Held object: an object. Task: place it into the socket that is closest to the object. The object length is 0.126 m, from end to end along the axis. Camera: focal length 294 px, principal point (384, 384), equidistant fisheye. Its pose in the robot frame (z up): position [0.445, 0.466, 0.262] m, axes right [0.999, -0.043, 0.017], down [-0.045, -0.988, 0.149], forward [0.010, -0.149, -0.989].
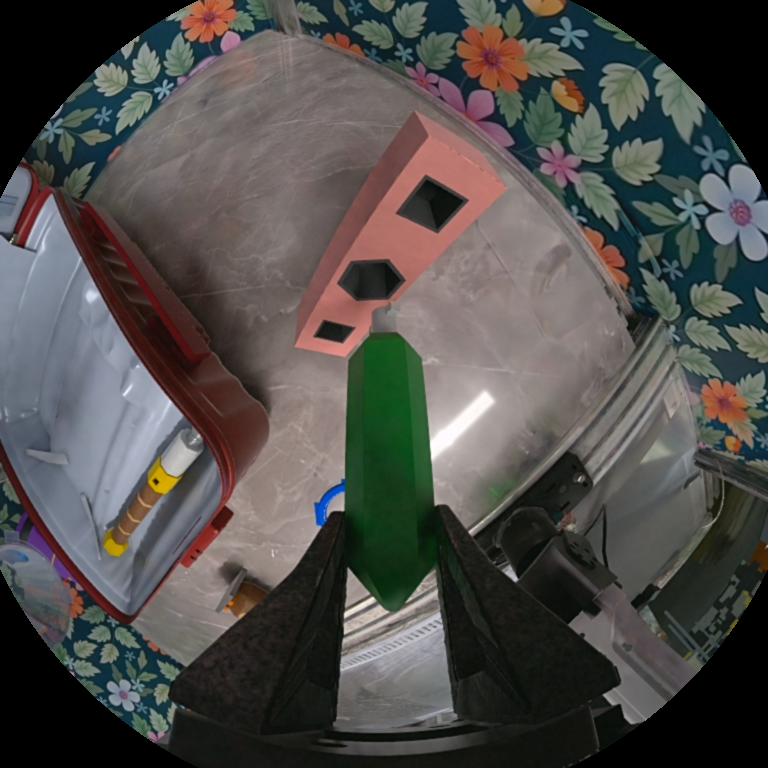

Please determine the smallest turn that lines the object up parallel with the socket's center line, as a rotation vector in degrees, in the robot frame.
[6, 1, 1]

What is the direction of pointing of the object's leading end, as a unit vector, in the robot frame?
[0.02, 0.79, -0.61]

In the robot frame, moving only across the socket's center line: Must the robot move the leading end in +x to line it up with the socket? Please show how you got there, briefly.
Move right ≈ -5.6 mm, along [1.00, 0.00, 0.00]
Move away from the camera ≈ 2.1 mm, along [0.00, -0.52, -0.85]
x: -5.6 × 1.0 + 2.1 × 0.0 = -5.6 mm
=> No

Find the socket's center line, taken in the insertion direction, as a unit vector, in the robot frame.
[0.00, 0.85, -0.52]

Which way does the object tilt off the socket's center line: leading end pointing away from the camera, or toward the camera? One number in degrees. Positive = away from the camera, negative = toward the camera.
6

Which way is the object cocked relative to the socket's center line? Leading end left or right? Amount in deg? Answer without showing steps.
Right, 1°

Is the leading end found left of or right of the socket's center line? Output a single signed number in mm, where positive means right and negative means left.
5.6

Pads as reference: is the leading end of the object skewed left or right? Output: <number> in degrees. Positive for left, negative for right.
0

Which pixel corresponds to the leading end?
(383, 314)

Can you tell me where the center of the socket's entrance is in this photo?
(371, 281)

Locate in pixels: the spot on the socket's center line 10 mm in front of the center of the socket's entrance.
(371, 295)

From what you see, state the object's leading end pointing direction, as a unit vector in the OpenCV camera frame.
[-0.02, -0.88, 0.48]

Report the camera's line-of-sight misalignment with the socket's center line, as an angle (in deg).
47°

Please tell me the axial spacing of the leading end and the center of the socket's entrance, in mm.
24.3 mm

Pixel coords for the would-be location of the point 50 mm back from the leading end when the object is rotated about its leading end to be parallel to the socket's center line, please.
(389, 413)

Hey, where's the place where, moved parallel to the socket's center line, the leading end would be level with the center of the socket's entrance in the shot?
(381, 278)

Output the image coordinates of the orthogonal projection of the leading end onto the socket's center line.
(372, 317)
